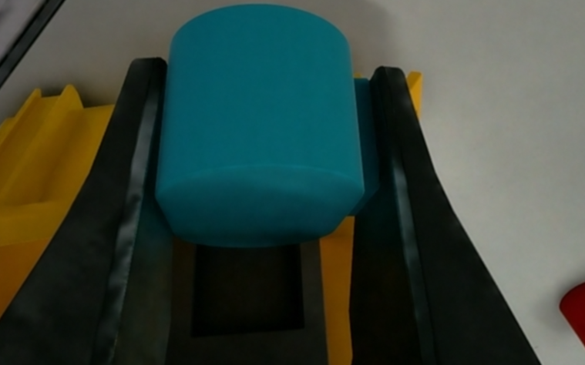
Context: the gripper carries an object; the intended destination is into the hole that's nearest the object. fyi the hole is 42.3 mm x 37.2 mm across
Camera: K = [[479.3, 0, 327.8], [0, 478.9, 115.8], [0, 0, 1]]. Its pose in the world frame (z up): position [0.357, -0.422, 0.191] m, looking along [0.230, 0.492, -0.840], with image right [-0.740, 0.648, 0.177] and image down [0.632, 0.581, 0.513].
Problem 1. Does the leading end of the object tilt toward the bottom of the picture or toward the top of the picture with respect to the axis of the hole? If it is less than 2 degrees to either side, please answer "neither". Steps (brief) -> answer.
Leading end at x=254, y=191
50 mm back along its center line: x=263, y=114
If it were straight, that would be at x=267, y=104
The difference has a component of 10.0 px toward the bottom of the picture
At about 4.43 px/mm, that's 10.0 / 4.43 = 2.3 mm
Its rear end leans asin(2.3 / 50) = 3° that way, so its leading end points toward the top of the picture
Final answer: up

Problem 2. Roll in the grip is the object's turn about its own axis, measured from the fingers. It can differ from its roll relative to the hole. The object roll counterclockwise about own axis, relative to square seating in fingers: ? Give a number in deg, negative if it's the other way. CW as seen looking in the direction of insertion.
1

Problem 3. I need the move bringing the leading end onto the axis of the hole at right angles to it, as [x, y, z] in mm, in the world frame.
[4.7, 4.9, 11.4]

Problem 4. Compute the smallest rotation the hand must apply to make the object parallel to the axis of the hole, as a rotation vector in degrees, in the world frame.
[1, -2, -1]

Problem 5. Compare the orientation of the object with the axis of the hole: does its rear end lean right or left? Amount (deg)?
1 degree left

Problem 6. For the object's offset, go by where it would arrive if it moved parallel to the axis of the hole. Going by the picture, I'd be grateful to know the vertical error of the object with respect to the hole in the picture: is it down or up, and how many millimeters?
Up, 13.1 mm

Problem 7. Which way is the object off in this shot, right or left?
It's off to the left.

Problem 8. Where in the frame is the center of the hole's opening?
x=248, y=281

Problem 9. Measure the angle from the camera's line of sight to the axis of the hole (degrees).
10

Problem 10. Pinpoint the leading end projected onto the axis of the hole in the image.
x=257, y=237

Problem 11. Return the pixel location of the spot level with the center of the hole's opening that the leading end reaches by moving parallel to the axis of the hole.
x=246, y=247
